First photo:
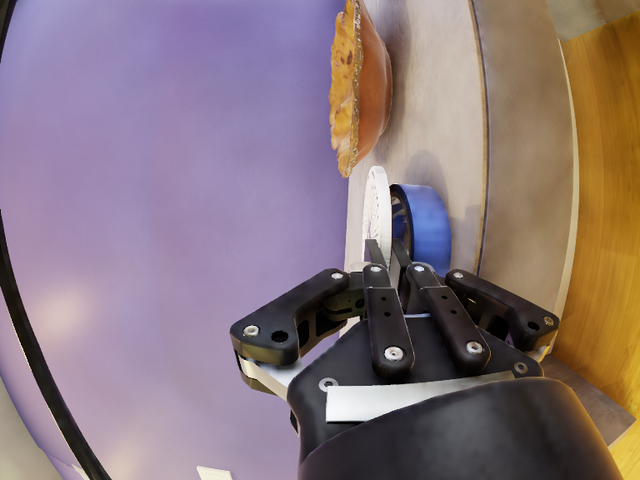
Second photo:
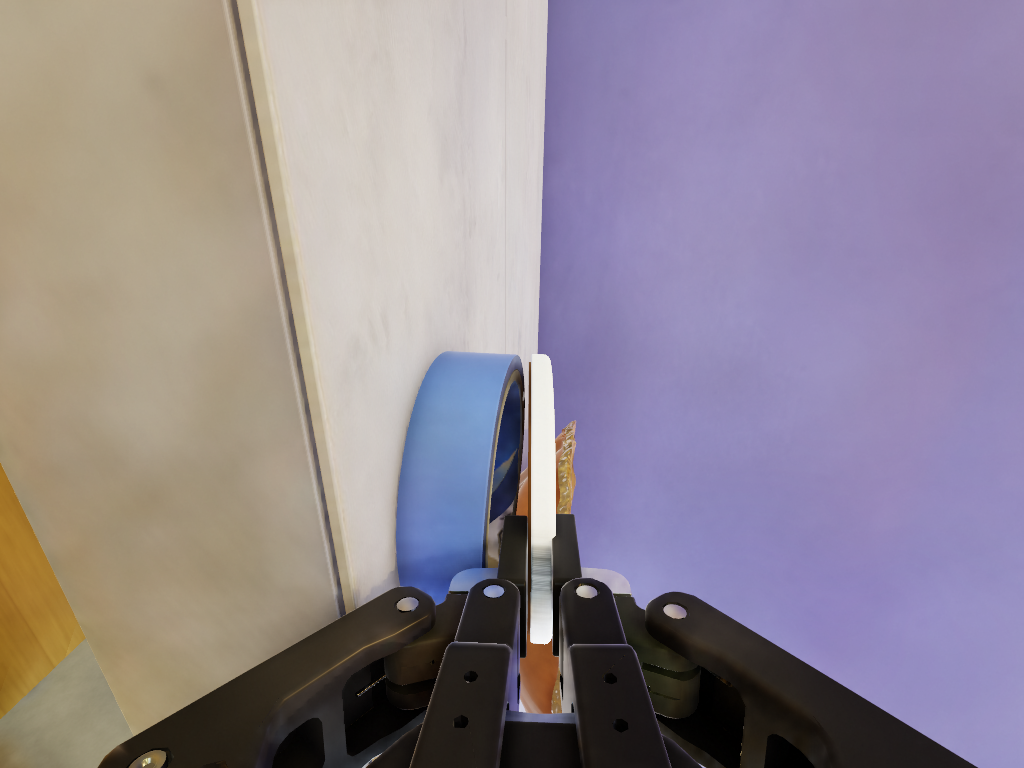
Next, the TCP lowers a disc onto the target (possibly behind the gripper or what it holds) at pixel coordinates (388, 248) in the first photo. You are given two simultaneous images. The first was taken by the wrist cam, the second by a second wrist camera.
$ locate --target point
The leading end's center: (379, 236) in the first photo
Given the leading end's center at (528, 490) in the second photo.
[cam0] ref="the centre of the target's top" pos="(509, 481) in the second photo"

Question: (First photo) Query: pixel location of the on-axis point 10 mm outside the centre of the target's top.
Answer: (375, 247)
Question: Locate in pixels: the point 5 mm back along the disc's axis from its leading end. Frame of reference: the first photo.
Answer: (372, 236)
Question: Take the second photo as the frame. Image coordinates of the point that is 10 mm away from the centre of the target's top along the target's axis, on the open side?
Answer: (536, 483)
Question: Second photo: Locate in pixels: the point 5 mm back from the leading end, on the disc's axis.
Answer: (541, 490)
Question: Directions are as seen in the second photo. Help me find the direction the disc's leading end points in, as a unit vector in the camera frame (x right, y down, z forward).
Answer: [-1.00, 0.00, 0.03]
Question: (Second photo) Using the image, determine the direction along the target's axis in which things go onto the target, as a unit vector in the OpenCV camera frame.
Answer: [-0.99, -0.07, 0.13]
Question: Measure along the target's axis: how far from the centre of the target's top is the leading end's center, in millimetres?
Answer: 7 mm
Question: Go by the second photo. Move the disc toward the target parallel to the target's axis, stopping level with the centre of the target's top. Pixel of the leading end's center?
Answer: (511, 488)
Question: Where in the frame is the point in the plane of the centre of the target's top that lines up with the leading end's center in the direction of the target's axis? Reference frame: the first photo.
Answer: (387, 237)
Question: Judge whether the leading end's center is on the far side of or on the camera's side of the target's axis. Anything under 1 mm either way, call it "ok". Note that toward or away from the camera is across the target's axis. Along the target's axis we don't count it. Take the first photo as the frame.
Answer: Far side
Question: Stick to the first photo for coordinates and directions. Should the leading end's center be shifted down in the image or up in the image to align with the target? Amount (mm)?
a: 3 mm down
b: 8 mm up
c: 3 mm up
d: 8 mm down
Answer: d
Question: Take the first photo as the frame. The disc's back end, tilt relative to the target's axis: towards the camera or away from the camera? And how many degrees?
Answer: Away, 7°
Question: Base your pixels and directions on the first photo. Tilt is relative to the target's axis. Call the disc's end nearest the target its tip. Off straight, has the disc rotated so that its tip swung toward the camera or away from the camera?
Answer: Toward the camera
